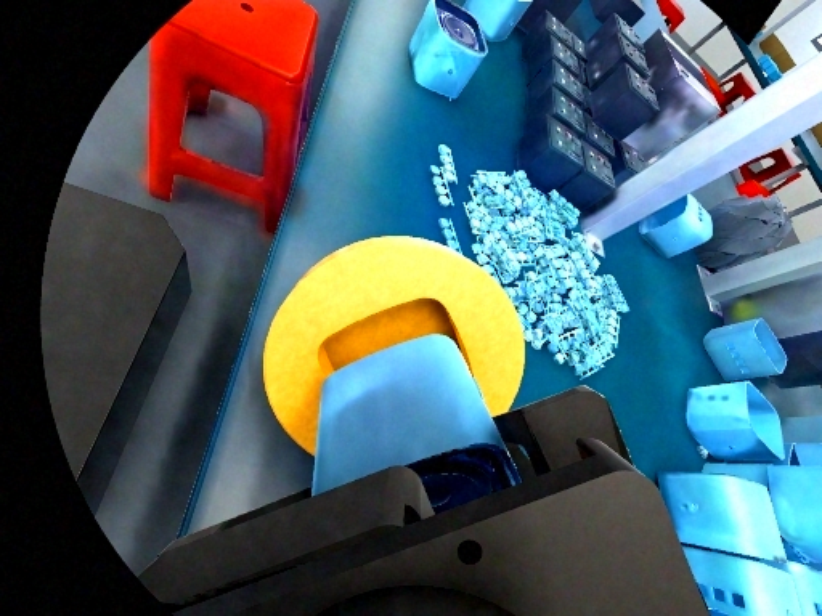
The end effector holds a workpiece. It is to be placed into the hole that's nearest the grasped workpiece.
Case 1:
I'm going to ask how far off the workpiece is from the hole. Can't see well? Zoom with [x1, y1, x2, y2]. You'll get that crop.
[210, 180, 560, 530]
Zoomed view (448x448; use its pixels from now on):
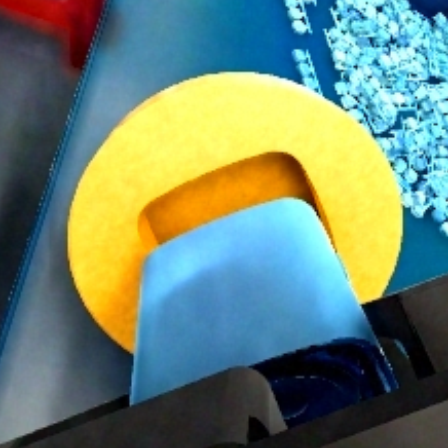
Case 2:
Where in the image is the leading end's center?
(249, 282)
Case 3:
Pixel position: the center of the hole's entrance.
(243, 248)
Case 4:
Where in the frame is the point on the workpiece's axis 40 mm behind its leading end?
(267, 367)
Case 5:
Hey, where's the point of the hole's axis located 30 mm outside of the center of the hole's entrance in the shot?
(251, 289)
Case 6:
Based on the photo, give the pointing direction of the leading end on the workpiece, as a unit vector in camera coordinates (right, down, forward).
[-0.16, -0.49, 0.86]
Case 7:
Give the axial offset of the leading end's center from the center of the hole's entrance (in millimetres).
11 mm
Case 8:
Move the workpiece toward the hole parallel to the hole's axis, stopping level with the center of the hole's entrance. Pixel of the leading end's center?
(246, 268)
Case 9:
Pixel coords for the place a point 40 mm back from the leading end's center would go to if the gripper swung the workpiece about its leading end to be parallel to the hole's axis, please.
(263, 352)
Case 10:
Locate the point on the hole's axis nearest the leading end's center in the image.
(246, 262)
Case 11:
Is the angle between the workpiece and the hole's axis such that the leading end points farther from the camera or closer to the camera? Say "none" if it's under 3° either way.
closer
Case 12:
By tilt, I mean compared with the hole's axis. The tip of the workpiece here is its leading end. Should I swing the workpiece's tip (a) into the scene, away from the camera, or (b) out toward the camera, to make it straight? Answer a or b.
a
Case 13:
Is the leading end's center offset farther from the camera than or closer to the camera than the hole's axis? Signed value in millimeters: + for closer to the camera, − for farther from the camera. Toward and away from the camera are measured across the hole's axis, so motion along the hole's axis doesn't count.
-10
